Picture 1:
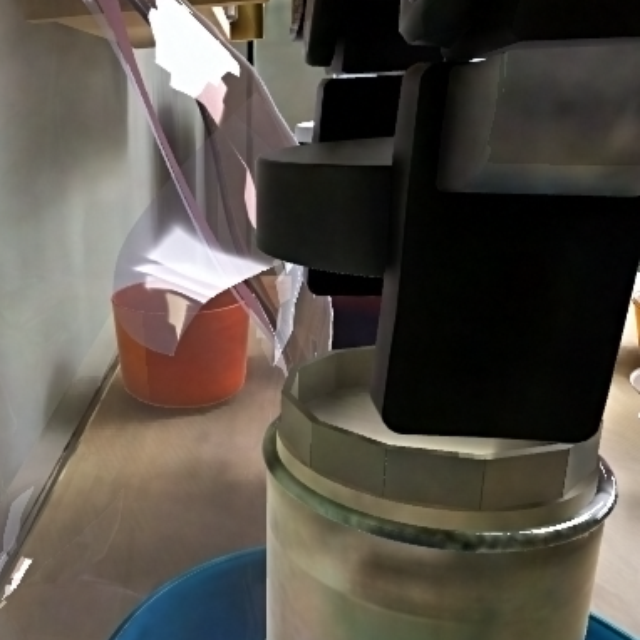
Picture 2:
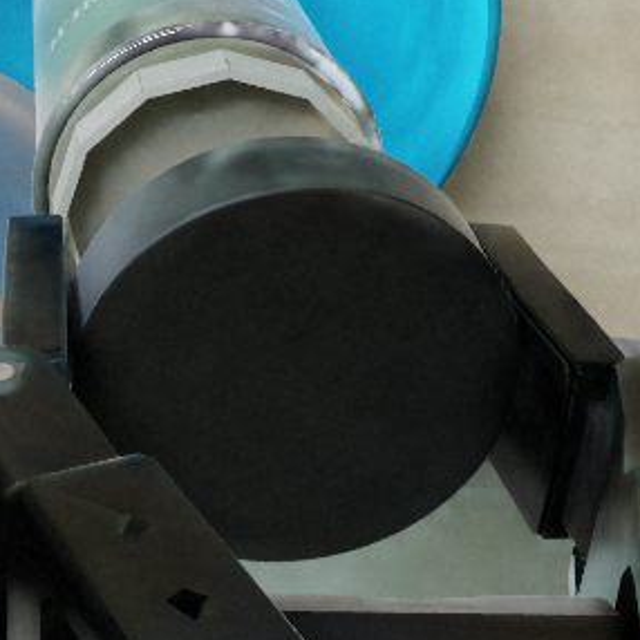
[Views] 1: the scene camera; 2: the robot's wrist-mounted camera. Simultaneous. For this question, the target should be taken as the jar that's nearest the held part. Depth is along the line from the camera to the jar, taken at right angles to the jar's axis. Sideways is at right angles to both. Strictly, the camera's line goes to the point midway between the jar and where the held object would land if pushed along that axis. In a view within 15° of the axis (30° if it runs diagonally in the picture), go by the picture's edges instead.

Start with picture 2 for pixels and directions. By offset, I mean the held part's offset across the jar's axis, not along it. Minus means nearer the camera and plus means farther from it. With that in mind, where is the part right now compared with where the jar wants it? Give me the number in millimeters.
+2.4 mm
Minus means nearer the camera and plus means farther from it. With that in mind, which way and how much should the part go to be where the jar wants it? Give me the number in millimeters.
-2.4 mm
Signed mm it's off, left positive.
-2.7 mm
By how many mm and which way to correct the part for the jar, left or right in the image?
2.7 mm left
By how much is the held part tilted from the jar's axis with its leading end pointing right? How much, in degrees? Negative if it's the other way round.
0
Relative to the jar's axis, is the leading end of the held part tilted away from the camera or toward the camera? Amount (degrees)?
0 degrees
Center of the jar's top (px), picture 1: [428, 390]
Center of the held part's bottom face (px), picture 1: [439, 237]
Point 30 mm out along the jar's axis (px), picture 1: [445, 192]
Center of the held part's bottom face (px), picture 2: [274, 328]
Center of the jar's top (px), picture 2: [218, 223]
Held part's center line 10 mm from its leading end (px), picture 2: [291, 376]
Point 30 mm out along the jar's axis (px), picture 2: [255, 344]
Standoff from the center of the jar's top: 24.3 mm
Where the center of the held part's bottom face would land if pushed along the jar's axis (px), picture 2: [242, 232]
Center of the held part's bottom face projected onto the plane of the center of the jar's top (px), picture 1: [425, 399]
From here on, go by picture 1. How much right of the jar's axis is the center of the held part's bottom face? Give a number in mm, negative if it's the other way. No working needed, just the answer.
-0.3
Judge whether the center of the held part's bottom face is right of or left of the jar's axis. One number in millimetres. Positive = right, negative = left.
-0.3
